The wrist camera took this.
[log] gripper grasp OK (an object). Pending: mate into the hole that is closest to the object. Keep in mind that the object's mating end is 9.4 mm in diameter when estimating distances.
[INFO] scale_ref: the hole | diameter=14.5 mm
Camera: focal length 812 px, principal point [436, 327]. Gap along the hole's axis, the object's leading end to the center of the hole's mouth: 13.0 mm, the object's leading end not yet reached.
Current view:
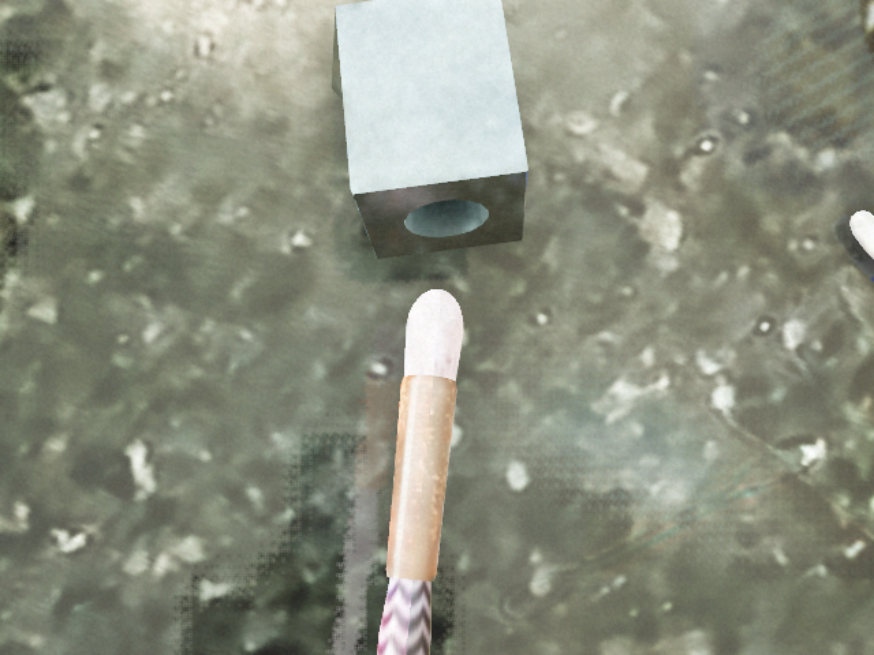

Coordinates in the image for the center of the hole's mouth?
[446, 219]
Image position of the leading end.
[438, 290]
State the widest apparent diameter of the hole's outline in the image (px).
84
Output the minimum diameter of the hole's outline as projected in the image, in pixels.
36
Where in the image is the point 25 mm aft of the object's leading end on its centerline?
[424, 438]
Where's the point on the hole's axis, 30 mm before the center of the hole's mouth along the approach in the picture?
[467, 386]
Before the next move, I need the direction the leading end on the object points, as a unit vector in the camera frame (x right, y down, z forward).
[0.09, -0.96, 0.26]
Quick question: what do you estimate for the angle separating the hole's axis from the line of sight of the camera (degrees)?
65
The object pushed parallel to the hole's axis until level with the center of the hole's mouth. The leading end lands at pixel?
[430, 219]
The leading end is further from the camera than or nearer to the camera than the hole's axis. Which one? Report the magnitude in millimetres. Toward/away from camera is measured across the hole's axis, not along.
1 mm nearer
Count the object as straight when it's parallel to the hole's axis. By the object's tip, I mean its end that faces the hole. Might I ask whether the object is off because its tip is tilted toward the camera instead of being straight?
Yes
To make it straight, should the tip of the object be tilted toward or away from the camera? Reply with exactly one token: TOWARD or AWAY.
AWAY
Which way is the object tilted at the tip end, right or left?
Right
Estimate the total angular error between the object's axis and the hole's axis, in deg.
12
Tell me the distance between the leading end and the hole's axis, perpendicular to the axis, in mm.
3
